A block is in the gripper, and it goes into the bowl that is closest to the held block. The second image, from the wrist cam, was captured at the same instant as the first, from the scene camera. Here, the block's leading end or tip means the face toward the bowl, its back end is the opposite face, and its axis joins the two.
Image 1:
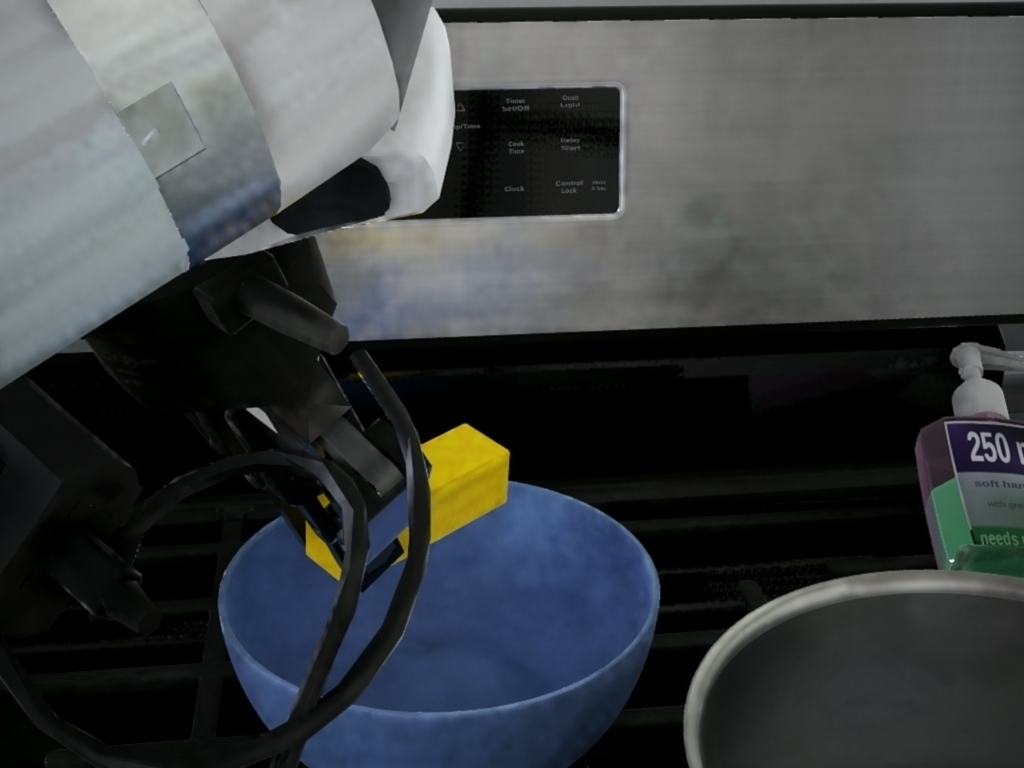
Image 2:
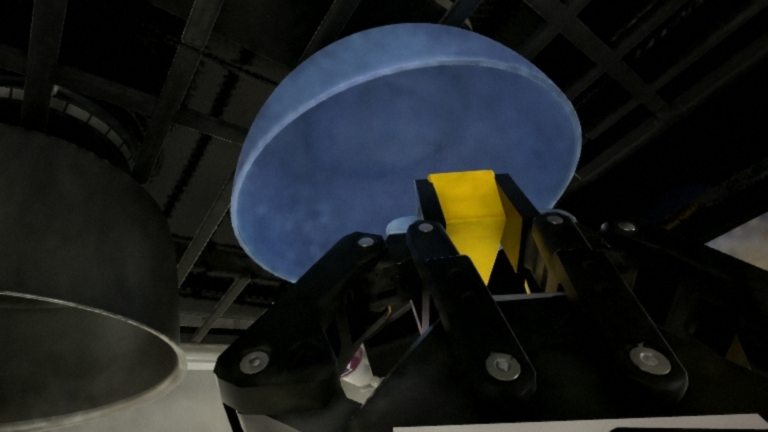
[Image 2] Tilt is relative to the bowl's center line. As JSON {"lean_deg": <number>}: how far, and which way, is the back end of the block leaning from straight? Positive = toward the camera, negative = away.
{"lean_deg": 5}
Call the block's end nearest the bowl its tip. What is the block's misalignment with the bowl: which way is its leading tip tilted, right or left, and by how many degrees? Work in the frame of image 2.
Right, 6 degrees
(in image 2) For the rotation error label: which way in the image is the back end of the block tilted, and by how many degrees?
Left, 6°
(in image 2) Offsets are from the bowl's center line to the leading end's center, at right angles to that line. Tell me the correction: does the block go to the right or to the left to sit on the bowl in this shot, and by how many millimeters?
To the left, 14.7 millimeters
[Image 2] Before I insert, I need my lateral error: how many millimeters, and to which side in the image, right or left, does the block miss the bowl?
14.7 mm, right
